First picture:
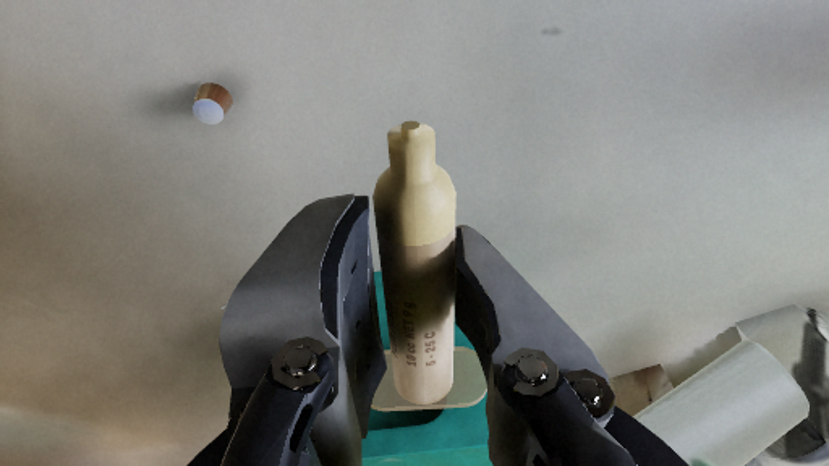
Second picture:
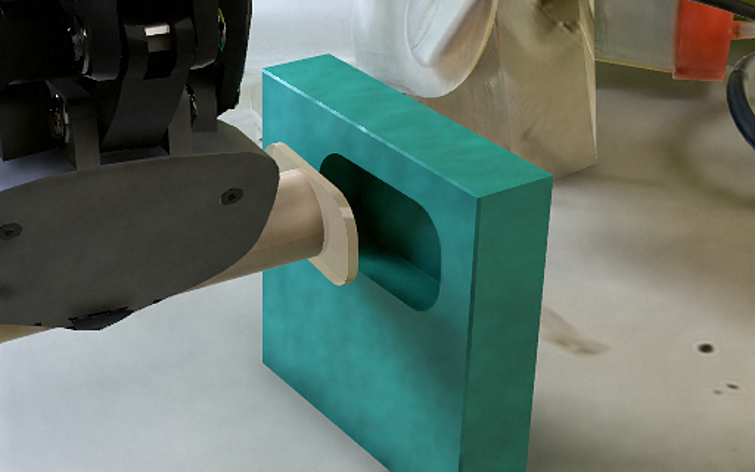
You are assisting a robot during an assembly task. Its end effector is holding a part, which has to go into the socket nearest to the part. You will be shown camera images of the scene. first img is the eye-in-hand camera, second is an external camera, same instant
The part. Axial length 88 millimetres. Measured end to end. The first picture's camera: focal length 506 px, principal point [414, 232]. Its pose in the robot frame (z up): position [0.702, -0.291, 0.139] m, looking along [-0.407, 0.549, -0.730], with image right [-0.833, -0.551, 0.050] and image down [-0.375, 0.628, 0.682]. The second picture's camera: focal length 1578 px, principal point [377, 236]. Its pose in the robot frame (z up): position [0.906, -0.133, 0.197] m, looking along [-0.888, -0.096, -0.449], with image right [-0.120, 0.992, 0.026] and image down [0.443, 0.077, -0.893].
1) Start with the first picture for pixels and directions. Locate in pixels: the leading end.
[423, 379]
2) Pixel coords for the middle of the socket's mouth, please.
[381, 394]
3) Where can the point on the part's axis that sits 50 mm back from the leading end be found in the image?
[417, 263]
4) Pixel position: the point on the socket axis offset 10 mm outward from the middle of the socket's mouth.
[374, 378]
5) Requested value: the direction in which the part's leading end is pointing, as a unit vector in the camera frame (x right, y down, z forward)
[0.04, 0.76, 0.65]
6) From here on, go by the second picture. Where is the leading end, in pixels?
[313, 211]
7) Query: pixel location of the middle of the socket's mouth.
[376, 230]
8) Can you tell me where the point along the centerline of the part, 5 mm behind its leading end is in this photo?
[291, 216]
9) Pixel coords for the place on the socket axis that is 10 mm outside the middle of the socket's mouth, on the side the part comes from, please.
[335, 243]
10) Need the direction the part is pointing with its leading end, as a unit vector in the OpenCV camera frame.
[0.88, -0.24, 0.42]
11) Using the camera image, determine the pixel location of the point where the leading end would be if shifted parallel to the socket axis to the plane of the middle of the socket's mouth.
[335, 204]
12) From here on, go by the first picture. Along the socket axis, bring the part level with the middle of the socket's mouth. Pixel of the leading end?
[426, 388]
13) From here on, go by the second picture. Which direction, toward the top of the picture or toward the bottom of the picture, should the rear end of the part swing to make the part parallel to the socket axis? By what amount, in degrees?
down, 1.2°
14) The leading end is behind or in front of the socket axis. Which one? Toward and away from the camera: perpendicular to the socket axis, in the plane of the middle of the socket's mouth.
behind
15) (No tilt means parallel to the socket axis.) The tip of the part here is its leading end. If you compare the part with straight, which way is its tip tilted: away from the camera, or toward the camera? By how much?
Toward the camera, 7.5 degrees
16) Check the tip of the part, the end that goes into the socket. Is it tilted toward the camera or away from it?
Toward the camera
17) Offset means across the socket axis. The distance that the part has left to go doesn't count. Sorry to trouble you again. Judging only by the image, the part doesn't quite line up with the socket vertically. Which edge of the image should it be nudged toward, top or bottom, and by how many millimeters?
Bottom, 7.5 mm
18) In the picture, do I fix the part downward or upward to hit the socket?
Fix it downward in the picture.
